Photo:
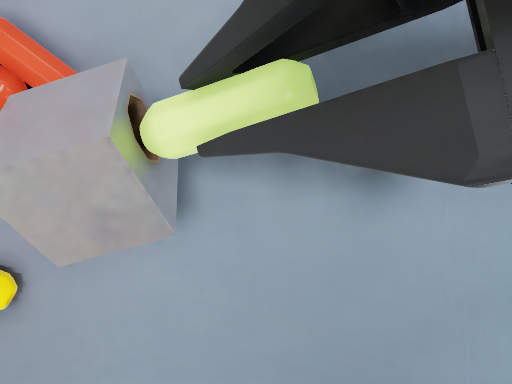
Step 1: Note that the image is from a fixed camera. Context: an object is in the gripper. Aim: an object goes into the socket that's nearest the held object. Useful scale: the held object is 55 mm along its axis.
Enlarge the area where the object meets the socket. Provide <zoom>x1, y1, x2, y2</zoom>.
<zoom>60, 40, 310, 290</zoom>
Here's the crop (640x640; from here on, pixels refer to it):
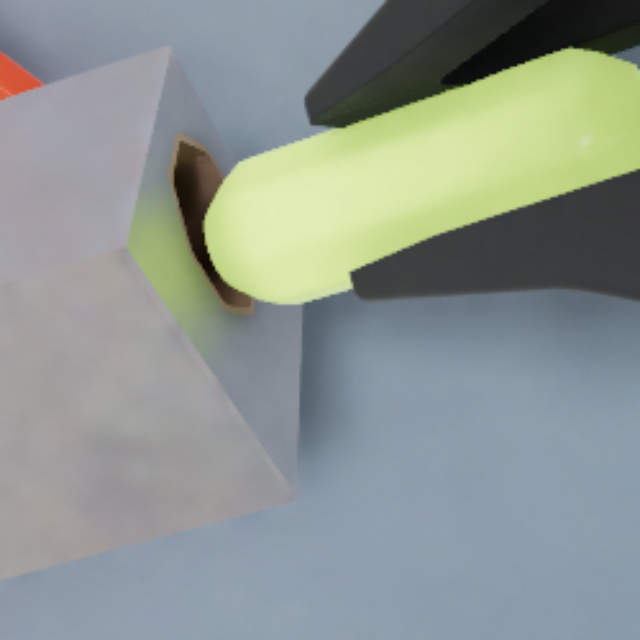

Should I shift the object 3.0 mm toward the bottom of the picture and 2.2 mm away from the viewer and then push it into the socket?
Not yet. That move goes the wrong way. Tilt the object's back end 10 deg away from the viewer, pivoting on its leading end. Move the object 3.0 mm toward the top of the picture and 2.2 mm away from the viewer. Then guide it straight in.
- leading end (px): [229, 247]
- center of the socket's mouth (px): [216, 226]
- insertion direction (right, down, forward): [-0.96, 0.26, 0.12]
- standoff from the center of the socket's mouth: 1.4 mm
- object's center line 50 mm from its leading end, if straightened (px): [615, 132]
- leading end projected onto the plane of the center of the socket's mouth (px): [218, 250]
